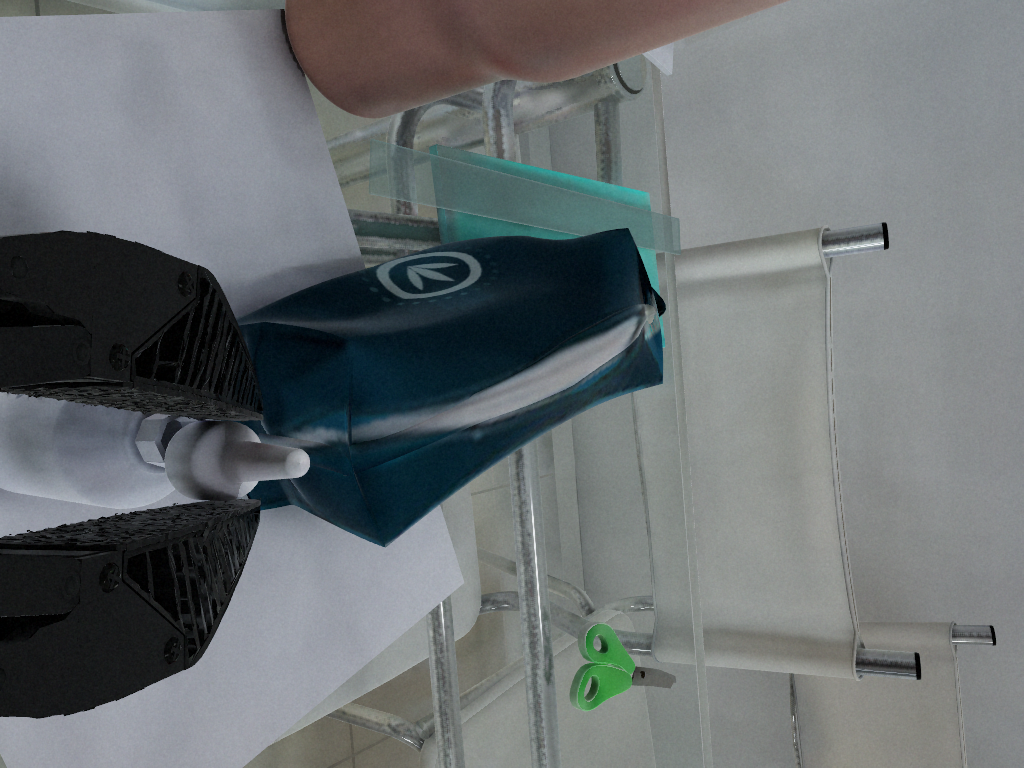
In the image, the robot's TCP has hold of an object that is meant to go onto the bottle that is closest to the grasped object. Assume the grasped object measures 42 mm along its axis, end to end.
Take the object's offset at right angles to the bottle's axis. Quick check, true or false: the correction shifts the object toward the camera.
True
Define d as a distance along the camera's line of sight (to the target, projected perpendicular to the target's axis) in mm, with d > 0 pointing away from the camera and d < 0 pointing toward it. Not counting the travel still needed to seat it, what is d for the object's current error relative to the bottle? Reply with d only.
3.0
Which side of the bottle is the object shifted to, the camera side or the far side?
The far side, 3.0 mm.
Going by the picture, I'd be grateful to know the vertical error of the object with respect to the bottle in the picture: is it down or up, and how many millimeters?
Down, 4.9 mm
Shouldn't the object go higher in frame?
Yes
